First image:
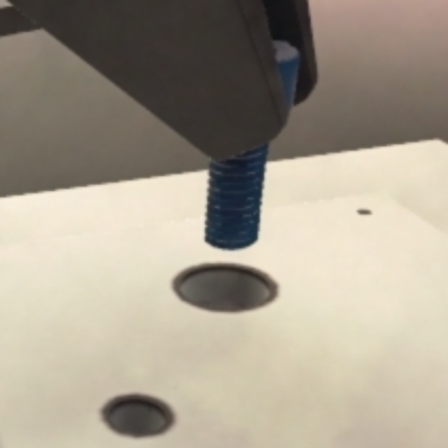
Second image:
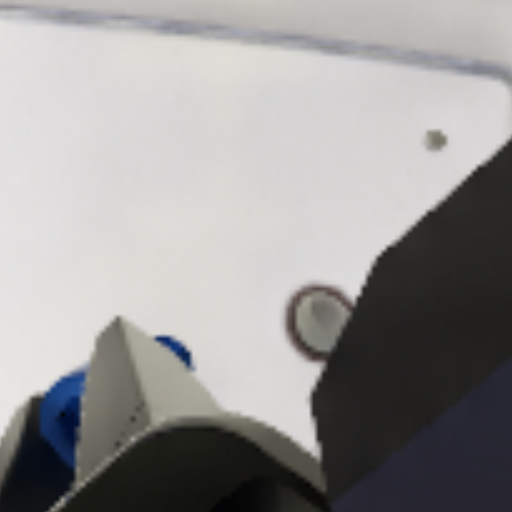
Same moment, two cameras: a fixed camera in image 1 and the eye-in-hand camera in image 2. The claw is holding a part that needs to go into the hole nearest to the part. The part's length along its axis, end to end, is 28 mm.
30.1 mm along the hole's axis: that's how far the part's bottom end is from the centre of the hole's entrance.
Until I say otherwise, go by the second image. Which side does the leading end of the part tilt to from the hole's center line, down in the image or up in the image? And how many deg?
Down, 1°
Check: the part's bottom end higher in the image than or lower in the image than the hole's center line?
Higher
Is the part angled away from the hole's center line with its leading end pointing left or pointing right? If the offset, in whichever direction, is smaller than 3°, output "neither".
neither
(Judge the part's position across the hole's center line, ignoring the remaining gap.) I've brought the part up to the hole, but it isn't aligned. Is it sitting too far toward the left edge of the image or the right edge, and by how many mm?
The left edge, 14 mm
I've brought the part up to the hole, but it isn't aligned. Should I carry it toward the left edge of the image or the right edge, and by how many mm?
The right edge, 14 mm
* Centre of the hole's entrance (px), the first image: (137, 415)
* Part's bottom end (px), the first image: (230, 239)
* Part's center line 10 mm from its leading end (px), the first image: (237, 177)
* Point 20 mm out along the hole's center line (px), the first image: (140, 311)
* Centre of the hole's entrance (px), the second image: (322, 324)
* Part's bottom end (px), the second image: (167, 362)
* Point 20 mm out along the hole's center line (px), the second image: (286, 361)
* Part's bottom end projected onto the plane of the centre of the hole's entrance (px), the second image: (233, 307)
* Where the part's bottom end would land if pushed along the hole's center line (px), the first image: (216, 402)
